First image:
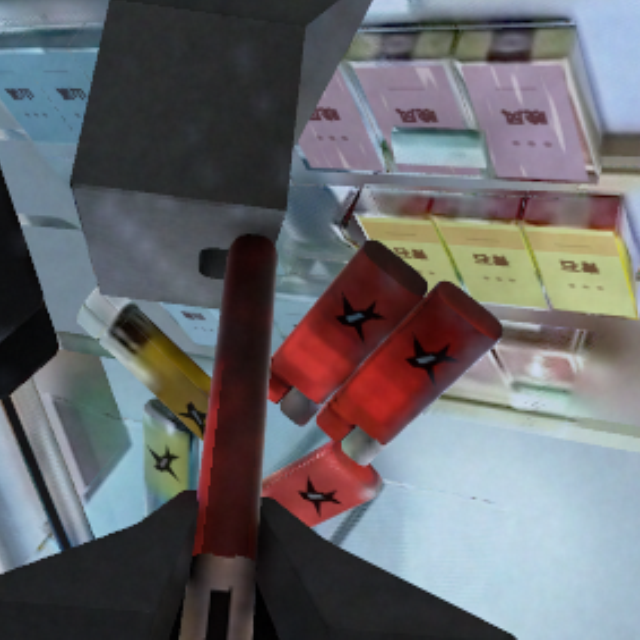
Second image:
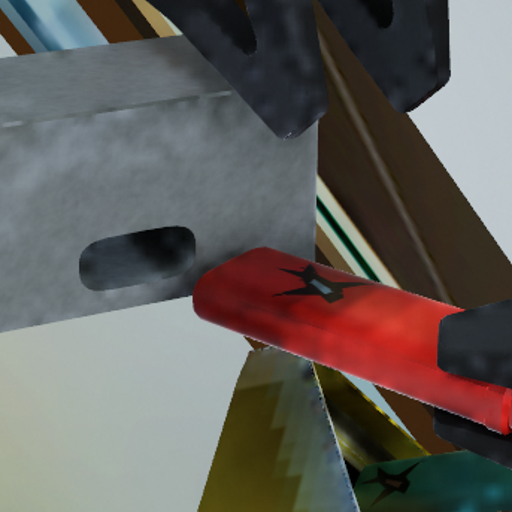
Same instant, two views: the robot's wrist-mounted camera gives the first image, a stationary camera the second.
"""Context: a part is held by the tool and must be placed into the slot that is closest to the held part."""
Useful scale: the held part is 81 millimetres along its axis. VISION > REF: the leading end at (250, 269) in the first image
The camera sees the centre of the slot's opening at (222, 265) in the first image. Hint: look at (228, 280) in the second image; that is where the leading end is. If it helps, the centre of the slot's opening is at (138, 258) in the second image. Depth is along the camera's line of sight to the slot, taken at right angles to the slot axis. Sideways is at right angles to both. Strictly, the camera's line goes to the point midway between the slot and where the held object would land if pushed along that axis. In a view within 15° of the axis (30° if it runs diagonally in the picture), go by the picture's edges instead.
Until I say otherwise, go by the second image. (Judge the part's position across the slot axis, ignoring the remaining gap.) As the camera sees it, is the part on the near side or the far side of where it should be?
the far side

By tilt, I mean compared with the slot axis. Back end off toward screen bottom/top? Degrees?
Toward screen top, 19°

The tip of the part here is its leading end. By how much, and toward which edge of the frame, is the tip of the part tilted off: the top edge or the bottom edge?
19° toward the bottom edge

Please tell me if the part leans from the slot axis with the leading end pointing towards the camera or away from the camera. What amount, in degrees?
17° towards

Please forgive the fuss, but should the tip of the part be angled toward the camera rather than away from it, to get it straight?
No
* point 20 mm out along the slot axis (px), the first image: (210, 355)
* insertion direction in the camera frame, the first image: [0.09, -0.89, 0.45]
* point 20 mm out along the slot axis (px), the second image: (179, 298)
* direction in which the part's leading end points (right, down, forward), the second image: [-0.73, -0.24, 0.64]
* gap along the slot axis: 5 mm
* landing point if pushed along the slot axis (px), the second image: (217, 270)
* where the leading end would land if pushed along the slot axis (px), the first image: (253, 246)

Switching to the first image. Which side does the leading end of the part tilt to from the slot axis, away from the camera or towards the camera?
away

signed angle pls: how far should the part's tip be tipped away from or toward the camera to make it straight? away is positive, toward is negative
-25°

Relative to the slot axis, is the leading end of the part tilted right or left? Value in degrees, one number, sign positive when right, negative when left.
0

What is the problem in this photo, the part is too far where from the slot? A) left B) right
B

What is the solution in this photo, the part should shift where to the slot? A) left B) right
A
